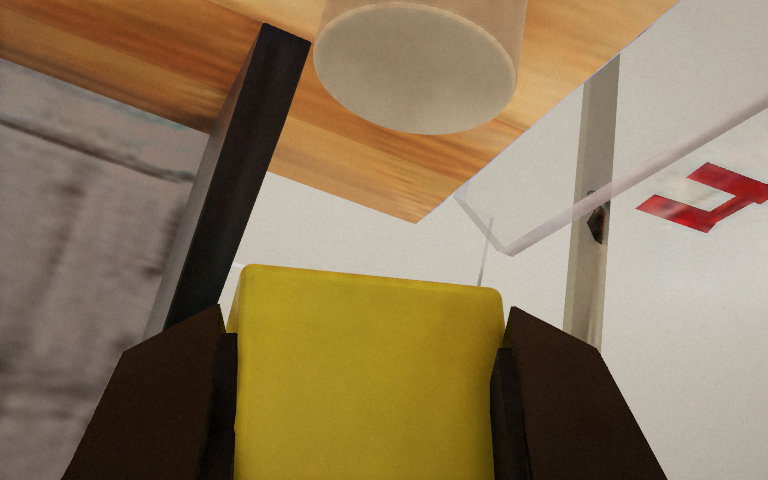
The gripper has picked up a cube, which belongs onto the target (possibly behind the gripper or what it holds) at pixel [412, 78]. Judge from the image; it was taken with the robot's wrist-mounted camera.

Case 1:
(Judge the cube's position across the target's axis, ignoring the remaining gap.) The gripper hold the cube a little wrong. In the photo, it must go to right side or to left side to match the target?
Right side
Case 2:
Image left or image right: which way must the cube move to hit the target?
Image right
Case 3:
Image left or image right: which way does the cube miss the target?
Image left
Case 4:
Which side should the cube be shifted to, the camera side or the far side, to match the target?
The camera side, 2.0 mm.
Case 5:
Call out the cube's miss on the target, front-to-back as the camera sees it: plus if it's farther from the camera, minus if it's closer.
+2.0 mm
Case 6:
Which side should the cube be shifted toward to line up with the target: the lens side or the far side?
the lens side
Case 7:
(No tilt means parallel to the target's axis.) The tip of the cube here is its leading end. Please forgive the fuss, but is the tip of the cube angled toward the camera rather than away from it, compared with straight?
No
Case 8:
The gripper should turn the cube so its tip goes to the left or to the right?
So the tip goes to the right.
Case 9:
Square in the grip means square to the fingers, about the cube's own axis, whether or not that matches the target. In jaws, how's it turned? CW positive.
+13°
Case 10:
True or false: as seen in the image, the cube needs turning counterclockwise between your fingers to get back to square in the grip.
True
